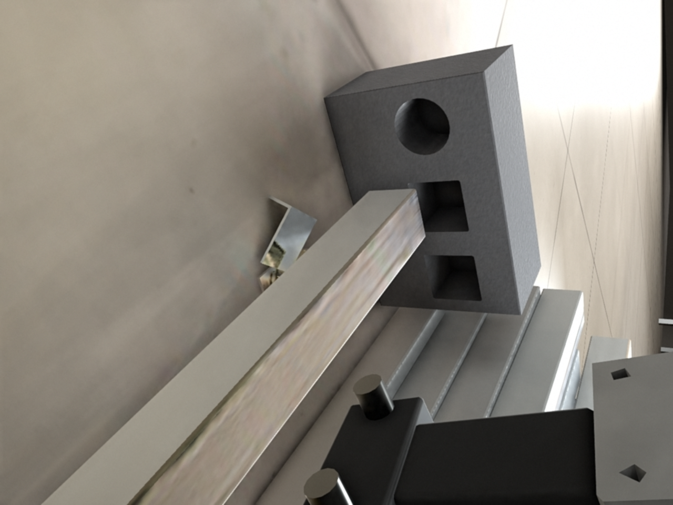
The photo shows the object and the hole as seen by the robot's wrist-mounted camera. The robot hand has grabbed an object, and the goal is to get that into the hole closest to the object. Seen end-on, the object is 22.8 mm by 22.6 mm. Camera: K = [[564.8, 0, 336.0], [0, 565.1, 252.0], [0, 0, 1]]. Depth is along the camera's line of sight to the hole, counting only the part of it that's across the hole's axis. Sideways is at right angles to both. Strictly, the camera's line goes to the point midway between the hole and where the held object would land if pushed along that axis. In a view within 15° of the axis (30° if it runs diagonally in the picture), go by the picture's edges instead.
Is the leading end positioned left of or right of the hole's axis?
left
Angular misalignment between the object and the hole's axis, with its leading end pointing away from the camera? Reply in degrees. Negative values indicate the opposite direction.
1
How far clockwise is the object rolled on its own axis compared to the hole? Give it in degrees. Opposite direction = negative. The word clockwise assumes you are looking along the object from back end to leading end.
1
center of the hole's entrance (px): (438, 207)
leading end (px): (396, 214)
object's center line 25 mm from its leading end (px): (372, 241)
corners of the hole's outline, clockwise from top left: (407, 183), (459, 180), (469, 231), (418, 232)
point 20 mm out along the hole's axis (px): (422, 227)
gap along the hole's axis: 22.8 mm
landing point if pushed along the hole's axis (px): (416, 191)
